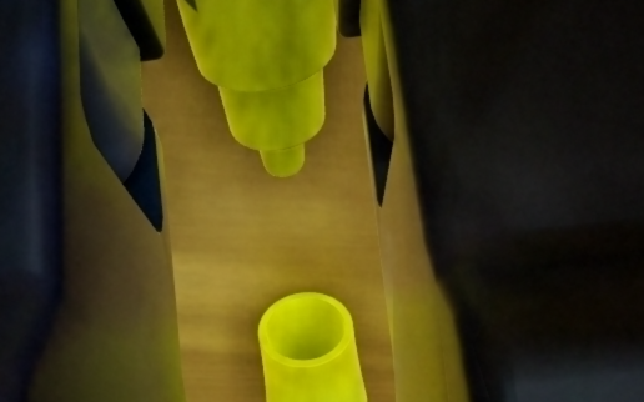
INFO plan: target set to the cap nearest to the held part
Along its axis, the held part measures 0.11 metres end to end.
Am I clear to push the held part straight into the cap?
Yes. It's lined up and straight, so slide it straight in.
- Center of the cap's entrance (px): (305, 327)
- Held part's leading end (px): (286, 175)
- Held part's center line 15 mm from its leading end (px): (270, 81)
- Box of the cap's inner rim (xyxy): [266, 297, 344, 359]
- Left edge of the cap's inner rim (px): (266, 333)
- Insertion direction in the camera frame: [0.14, 0.72, 0.68]
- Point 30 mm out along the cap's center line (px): (283, 192)
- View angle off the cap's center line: 39°
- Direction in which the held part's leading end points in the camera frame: [0.15, 0.70, 0.70]
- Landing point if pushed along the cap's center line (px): (310, 336)
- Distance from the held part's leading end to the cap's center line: 2 mm
